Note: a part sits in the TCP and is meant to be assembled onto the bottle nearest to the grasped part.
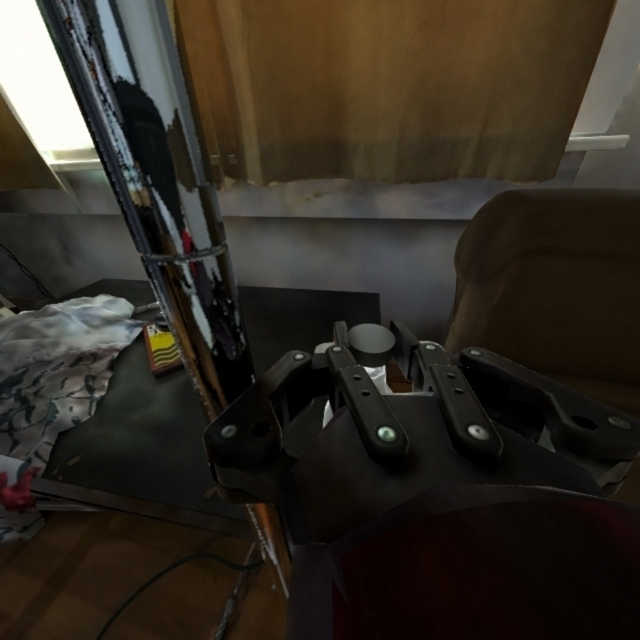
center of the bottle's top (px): [367, 365]
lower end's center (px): [369, 351]
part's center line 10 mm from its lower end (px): [370, 339]
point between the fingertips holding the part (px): [367, 334]
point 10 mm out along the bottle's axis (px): [368, 354]
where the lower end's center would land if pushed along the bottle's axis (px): [368, 361]
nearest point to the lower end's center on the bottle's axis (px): [368, 355]

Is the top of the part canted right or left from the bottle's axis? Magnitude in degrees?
1 degree right

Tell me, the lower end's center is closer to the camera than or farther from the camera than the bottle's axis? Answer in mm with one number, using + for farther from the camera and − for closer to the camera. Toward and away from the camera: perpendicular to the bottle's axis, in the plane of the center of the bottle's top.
+4.1

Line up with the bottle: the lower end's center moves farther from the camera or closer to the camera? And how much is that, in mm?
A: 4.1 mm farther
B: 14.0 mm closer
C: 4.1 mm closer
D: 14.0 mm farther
C
